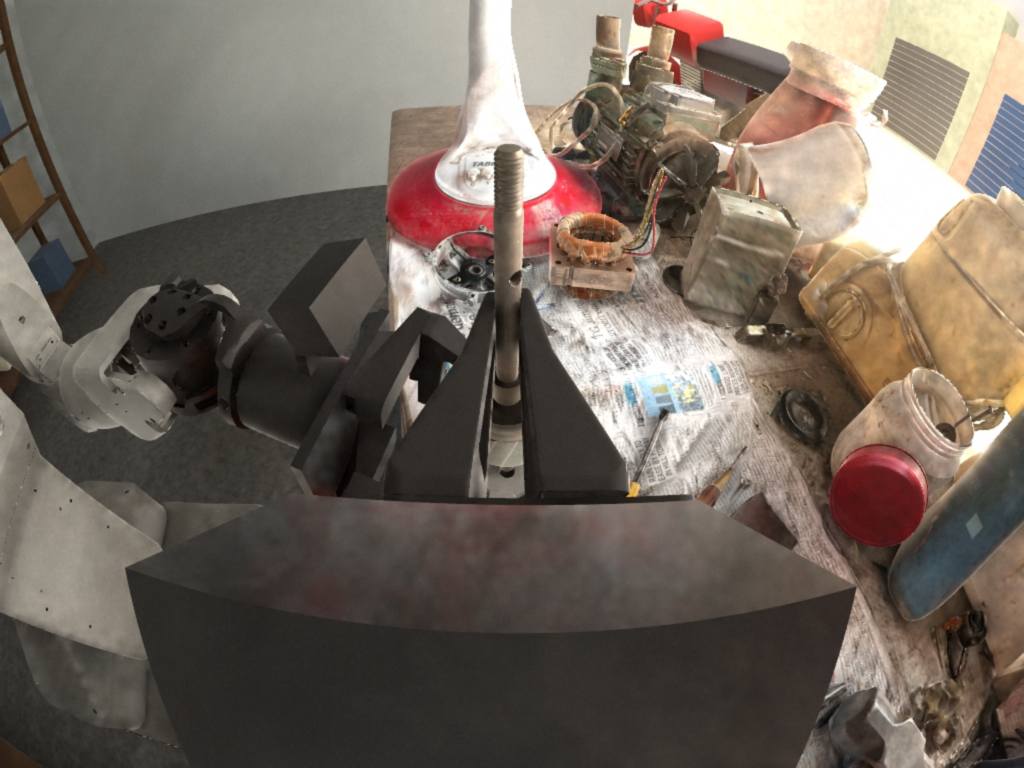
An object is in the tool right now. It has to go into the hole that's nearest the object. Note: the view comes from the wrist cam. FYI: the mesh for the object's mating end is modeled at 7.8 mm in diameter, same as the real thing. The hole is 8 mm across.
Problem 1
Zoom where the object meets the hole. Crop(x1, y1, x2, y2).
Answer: crop(460, 410, 560, 510)
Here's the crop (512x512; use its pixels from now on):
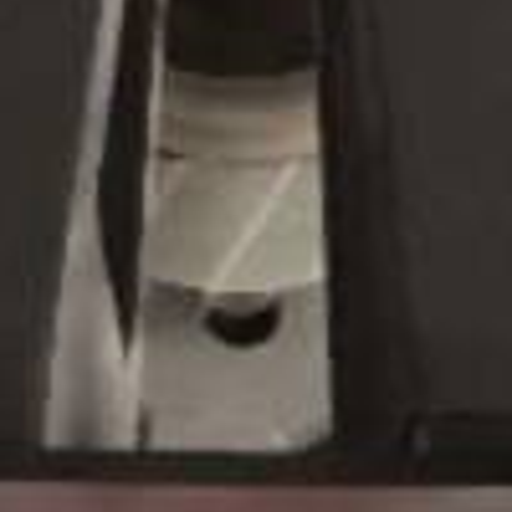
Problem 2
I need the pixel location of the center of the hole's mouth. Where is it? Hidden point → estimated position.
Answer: (242, 312)
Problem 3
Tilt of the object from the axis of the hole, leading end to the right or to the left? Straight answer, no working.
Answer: Right
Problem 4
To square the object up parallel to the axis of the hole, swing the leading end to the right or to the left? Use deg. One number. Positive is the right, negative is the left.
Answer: -2
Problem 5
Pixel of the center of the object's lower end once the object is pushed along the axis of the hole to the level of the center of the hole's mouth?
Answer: (238, 295)
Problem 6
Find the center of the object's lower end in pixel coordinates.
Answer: (239, 282)
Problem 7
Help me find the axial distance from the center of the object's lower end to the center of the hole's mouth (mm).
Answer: 3.1 mm
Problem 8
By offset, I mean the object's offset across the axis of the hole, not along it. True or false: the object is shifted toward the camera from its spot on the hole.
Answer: False
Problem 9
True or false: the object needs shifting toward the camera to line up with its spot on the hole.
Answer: True
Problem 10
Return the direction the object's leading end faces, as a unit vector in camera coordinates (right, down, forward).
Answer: [-0.01, 0.60, 0.80]
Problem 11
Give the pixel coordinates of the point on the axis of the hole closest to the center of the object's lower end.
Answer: (243, 298)
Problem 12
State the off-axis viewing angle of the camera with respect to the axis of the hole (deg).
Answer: 27 deg
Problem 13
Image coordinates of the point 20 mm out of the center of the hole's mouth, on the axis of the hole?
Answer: (248, 219)
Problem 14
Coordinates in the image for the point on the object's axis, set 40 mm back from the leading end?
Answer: (240, 80)
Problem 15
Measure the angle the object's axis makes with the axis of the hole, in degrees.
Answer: 2 deg
